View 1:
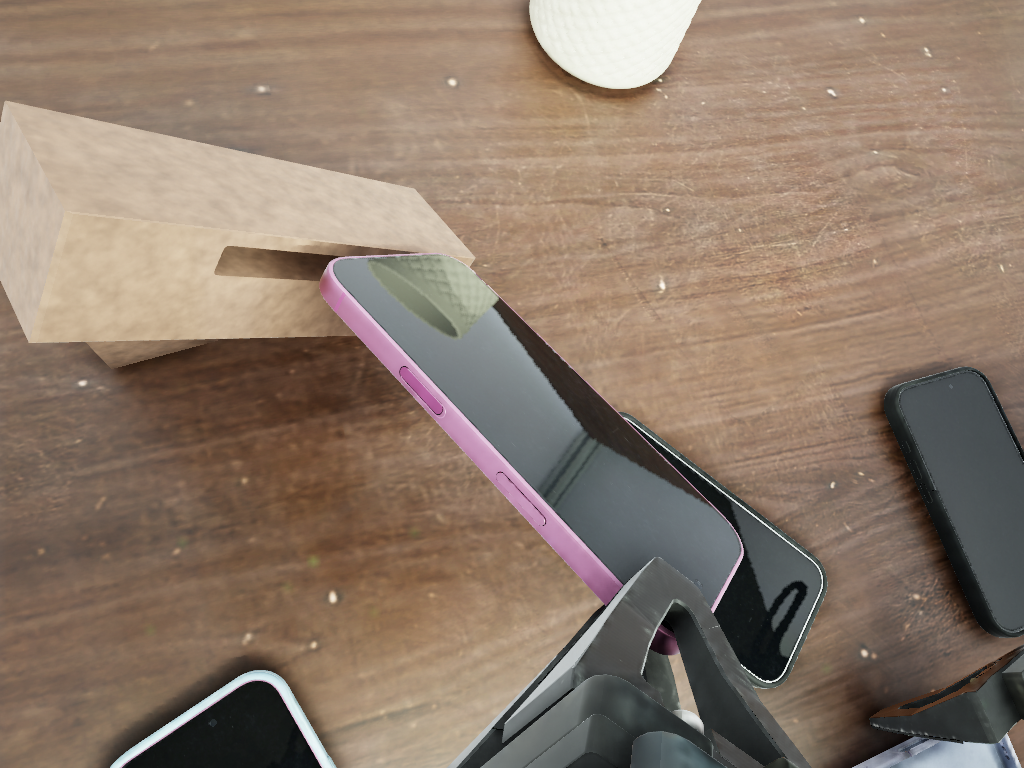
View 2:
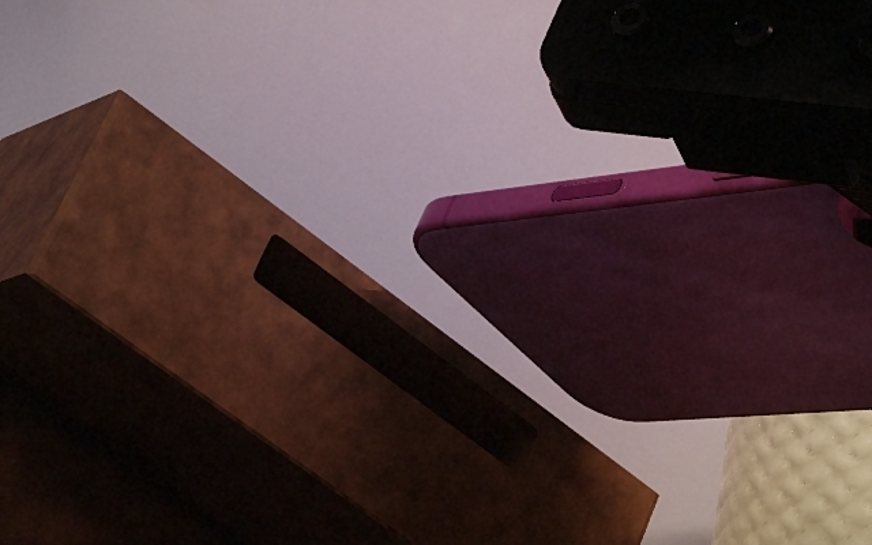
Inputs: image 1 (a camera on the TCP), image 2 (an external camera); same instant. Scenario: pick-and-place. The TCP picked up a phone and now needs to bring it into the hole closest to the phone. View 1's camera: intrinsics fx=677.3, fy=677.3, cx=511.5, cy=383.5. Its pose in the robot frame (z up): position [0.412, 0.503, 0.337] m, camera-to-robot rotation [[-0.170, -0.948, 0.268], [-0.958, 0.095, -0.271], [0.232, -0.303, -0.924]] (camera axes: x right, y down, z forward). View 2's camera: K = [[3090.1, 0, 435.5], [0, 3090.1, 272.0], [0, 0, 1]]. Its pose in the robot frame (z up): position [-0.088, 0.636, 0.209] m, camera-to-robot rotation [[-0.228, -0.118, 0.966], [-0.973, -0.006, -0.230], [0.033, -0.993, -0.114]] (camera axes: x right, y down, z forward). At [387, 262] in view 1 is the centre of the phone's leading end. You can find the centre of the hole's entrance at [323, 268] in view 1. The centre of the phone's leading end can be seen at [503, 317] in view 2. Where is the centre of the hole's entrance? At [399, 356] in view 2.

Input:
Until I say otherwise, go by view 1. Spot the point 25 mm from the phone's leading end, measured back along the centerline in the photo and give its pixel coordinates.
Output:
[435, 311]

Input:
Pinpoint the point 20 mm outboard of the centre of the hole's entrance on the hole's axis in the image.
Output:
[352, 307]

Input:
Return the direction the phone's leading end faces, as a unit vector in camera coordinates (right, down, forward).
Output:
[-0.68, -0.69, 0.25]

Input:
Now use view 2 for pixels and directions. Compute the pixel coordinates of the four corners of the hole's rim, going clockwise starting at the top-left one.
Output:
[273, 231], [539, 430], [520, 476], [251, 277]

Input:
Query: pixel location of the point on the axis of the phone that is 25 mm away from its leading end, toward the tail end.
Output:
[592, 308]

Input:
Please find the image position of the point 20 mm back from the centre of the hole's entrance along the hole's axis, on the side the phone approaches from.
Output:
[458, 342]

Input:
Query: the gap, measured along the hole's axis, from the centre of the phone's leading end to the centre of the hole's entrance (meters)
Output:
0.0133

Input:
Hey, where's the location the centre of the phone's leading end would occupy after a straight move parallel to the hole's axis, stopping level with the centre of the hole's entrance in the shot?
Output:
[464, 326]

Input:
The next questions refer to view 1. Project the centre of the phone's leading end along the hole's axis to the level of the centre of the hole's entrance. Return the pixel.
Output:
[367, 237]

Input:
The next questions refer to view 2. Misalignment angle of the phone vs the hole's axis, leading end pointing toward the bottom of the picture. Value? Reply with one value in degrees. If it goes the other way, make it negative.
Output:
-6

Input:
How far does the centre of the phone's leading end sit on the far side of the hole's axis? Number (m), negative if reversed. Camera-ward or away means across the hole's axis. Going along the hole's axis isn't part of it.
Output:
+0.0182

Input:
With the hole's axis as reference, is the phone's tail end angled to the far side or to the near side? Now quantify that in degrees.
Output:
6° to the far side

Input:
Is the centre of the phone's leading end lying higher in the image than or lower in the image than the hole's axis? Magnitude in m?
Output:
0.0027 m higher

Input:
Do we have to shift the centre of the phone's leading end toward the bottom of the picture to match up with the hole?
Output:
Yes

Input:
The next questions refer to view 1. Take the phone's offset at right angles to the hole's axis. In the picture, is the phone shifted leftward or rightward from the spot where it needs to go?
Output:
It's shifted rightward.

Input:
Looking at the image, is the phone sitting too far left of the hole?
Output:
No
